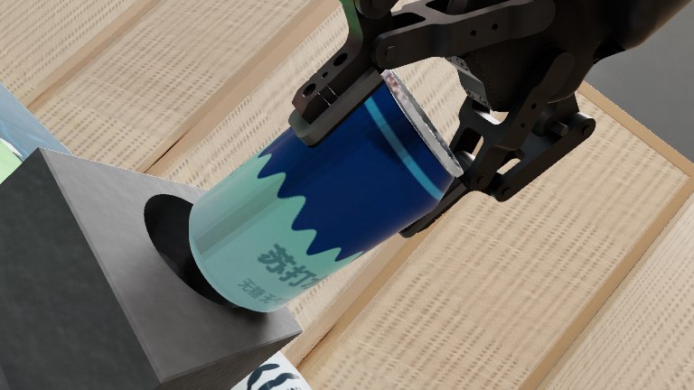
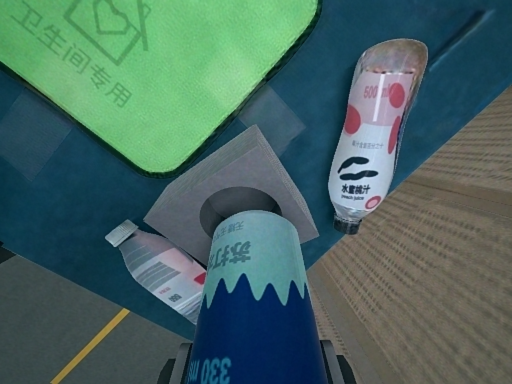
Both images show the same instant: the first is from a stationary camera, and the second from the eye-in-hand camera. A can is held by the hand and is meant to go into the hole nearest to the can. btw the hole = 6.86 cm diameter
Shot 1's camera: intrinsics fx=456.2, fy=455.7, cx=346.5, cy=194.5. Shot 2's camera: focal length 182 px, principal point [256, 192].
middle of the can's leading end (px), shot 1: [231, 259]
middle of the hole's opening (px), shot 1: [203, 248]
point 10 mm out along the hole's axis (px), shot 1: [218, 235]
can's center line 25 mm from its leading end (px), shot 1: [269, 232]
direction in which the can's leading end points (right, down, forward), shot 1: [-0.79, 0.55, 0.28]
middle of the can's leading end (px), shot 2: [255, 230]
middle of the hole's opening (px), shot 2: [241, 221]
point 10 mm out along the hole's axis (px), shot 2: [240, 230]
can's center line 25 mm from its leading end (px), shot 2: [255, 259]
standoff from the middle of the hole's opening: 6.1 mm
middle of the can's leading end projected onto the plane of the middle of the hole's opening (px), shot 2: [255, 225]
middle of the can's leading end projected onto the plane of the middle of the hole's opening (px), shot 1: [222, 266]
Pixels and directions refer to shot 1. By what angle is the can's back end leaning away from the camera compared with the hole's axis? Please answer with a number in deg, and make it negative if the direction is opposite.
-8
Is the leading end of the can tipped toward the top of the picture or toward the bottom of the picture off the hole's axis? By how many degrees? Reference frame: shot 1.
4° up
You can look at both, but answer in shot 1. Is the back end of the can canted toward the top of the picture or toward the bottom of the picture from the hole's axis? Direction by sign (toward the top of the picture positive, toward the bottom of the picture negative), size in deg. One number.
-4
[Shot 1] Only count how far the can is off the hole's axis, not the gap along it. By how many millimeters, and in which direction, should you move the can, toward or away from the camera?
2.1 mm toward the camera
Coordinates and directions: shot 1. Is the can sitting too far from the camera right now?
Yes
